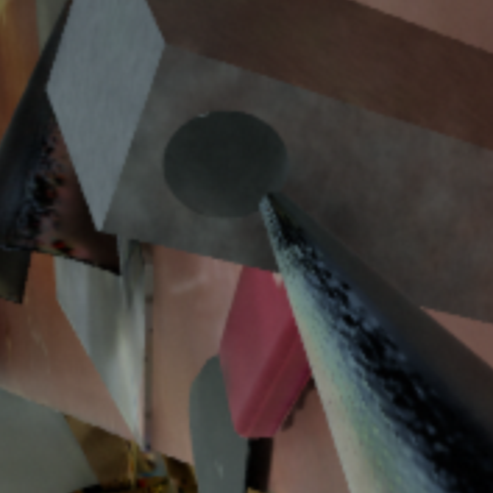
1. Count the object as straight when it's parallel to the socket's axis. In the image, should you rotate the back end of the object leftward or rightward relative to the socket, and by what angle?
Leftward, 7°
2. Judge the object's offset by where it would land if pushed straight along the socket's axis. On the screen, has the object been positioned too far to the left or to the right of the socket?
It has been positioned too far to the right.
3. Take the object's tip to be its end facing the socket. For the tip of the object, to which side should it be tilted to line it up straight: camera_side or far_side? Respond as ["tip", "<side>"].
["tip", "far_side"]
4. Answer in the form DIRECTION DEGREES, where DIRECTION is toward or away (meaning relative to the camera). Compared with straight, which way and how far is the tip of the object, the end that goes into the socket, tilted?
toward 10
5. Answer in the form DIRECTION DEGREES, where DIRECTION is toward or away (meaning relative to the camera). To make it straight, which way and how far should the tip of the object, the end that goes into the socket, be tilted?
away 10
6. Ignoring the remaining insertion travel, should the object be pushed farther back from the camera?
No.
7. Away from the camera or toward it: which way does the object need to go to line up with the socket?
toward
